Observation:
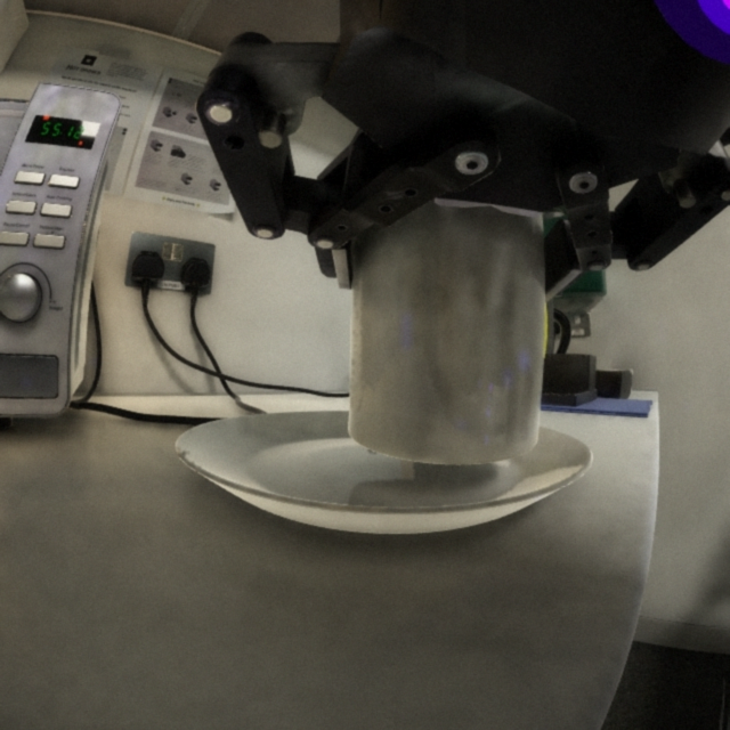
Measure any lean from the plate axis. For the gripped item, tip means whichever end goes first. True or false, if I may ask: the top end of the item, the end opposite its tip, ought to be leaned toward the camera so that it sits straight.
False
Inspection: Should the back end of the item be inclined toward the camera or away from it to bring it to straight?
The back end should be inclined 5° away from the camera.
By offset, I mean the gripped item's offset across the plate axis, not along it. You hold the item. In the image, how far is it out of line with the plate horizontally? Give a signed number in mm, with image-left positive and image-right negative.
-26.4 mm
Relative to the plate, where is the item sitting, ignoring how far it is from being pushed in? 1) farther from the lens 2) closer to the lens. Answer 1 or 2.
2
